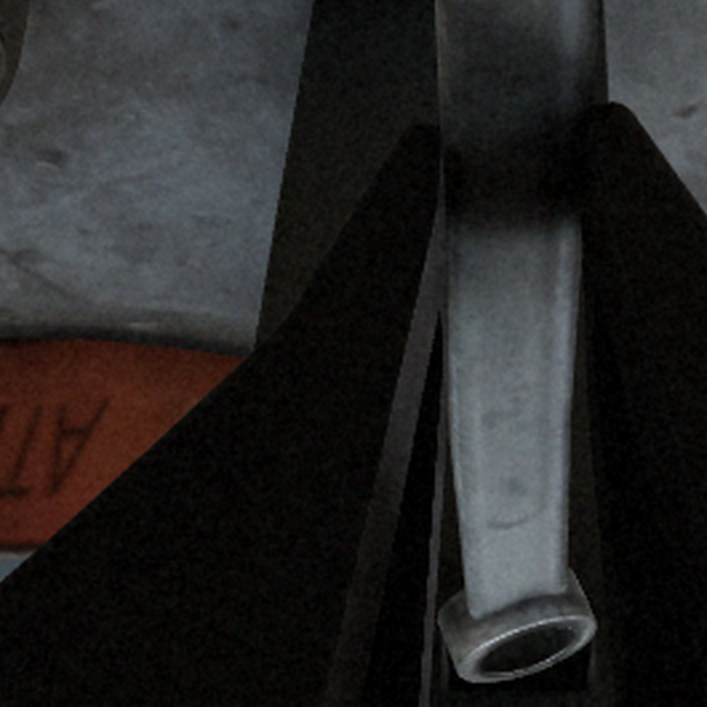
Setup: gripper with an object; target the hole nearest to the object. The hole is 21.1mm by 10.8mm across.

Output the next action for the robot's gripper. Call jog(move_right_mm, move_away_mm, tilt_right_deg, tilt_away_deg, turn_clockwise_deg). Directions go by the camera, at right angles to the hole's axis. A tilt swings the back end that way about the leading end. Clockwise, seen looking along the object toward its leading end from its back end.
jog(0.3, 0.1, 0, 0, 21)
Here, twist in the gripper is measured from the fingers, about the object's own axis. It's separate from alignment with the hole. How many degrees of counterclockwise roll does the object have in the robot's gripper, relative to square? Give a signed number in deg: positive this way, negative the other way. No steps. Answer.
+19
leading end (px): [516, 649]
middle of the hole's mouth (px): [518, 656]
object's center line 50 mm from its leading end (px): [519, 490]
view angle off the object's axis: 21°
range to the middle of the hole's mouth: 21.0 cm
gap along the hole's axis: 3 mm
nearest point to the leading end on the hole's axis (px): [518, 648]
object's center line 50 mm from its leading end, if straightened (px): [517, 492]
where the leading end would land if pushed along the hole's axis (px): [516, 657]
